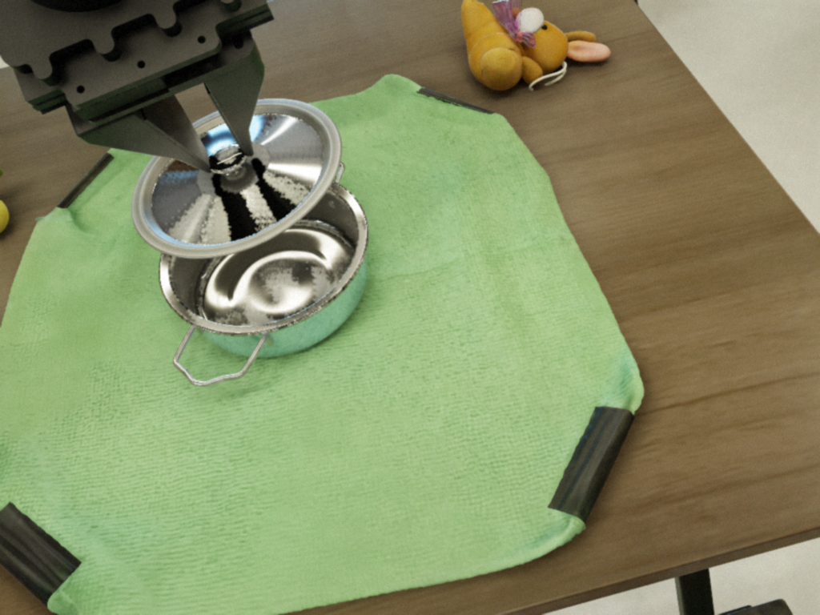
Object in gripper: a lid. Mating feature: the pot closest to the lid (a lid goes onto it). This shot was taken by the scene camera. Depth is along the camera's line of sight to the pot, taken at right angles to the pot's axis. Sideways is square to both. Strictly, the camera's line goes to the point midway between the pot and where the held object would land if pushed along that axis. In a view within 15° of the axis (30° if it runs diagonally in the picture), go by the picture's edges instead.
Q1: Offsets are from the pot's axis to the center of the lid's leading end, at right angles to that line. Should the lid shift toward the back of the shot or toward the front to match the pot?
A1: Toward the front
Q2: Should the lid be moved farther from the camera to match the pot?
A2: No
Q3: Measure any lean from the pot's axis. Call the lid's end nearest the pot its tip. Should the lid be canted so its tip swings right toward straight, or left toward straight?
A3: Left
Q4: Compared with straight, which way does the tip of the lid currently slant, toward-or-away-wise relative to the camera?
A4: Toward the camera
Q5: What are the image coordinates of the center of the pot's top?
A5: x=262, y=245
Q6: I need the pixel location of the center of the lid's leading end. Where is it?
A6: x=237, y=175
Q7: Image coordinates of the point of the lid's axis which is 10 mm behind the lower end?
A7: x=227, y=159
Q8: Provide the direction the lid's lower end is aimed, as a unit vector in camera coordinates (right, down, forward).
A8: [0.22, 0.58, 0.78]
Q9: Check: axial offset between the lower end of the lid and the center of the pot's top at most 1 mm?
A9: No
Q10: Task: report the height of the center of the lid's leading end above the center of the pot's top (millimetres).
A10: 30.1 mm
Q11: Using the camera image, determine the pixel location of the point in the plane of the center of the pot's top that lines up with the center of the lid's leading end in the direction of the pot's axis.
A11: x=257, y=221
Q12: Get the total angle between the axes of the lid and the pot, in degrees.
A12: 5°
